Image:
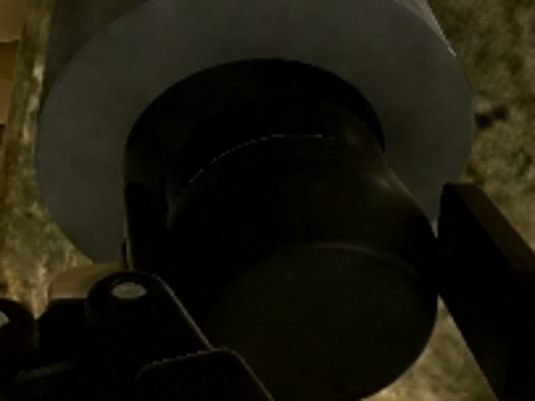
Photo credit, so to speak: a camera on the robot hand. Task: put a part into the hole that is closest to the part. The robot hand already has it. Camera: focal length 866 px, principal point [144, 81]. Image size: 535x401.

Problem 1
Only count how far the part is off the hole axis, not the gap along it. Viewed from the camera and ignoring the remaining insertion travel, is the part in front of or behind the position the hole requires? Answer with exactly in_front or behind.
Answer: behind

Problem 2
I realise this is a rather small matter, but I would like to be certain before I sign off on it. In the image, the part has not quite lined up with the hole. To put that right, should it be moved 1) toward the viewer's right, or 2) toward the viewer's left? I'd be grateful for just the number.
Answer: 2

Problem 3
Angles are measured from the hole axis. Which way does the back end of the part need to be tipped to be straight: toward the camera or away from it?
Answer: The back end needs to be tipped away from the camera.

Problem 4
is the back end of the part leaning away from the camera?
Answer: no

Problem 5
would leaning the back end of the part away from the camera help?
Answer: yes
